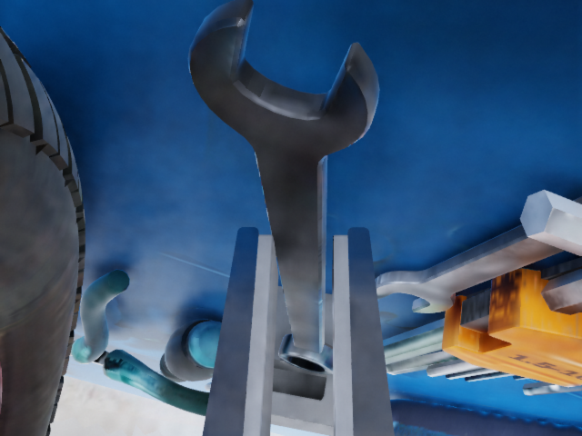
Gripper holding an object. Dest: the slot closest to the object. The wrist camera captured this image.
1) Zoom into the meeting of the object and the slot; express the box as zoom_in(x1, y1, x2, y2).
zoom_in(240, 250, 410, 420)
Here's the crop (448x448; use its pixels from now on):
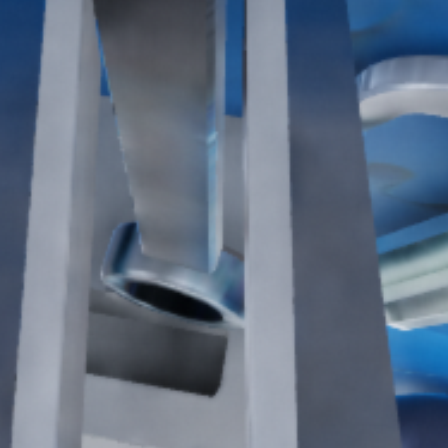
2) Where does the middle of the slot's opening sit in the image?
(136, 339)
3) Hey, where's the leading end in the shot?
(184, 295)
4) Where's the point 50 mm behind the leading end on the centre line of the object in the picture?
(171, 192)
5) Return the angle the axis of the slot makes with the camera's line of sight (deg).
12°
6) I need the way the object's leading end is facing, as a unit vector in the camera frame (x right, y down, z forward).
[0.06, 0.46, 0.89]
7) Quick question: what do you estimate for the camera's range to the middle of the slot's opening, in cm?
22.7 cm
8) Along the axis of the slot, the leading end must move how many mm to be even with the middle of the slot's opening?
Unclear when looking along the axis: roughly 0 to 11 mm. A side view would settle it.
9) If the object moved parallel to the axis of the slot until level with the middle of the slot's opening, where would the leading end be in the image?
(186, 302)
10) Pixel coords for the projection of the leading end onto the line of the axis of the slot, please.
(134, 332)
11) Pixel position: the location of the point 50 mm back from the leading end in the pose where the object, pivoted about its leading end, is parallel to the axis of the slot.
(164, 193)
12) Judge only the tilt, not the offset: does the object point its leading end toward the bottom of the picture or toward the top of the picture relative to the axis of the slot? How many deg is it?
0°
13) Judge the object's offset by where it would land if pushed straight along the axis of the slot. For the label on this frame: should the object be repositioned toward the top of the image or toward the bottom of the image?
Bottom
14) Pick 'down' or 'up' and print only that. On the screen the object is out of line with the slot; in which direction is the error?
up
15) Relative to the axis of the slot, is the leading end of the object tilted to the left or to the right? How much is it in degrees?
Left, 1°
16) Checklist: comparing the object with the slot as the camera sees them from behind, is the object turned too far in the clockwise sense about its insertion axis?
Yes
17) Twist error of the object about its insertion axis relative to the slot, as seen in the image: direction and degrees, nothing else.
clockwise 6°
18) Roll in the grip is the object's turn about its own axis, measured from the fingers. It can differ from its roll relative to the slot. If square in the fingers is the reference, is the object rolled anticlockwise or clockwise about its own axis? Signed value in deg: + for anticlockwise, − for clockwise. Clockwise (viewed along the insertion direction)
-16
